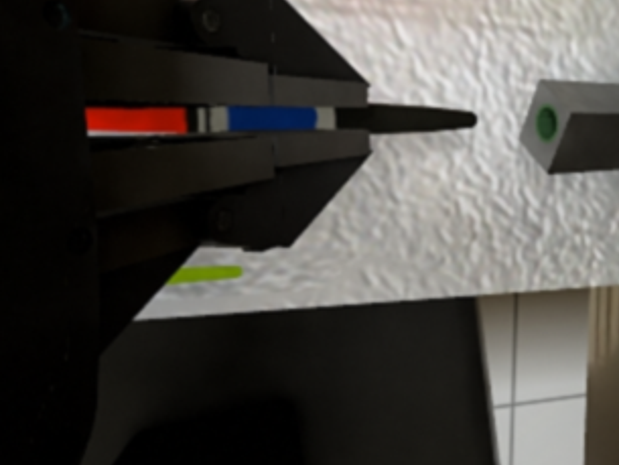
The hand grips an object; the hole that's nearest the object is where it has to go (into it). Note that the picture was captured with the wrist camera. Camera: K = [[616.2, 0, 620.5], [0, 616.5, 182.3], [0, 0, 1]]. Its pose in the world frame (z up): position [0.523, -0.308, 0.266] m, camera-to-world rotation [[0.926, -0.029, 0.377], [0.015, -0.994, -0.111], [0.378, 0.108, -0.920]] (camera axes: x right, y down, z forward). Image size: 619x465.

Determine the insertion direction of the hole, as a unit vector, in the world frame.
[0.94, 0.00, -0.35]
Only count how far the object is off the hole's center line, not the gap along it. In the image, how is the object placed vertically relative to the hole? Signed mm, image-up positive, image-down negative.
+1.1 mm
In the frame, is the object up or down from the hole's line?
It's up from the line in the frame.
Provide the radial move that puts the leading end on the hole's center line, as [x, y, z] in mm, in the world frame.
[1.4, -1.0, 3.8]
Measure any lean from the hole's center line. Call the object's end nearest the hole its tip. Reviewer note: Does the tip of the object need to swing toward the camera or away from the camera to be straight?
The tip needs to swing 3° away from the camera.
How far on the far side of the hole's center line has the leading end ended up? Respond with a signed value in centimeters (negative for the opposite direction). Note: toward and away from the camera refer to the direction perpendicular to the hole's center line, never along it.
0.41
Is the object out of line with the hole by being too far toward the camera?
No
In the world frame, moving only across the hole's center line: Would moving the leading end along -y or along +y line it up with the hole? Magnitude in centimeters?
-y, 0.10 cm
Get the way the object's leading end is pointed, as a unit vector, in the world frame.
[0.95, 0.00, -0.31]
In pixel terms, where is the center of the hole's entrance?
(546, 123)
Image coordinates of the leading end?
(475, 119)
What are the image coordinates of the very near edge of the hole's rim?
(556, 123)
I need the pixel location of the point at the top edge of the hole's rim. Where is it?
(546, 107)
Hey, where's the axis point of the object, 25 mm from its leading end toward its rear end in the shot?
(394, 119)
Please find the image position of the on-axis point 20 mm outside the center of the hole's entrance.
(494, 123)
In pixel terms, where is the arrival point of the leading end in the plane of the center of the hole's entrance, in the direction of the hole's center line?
(539, 120)
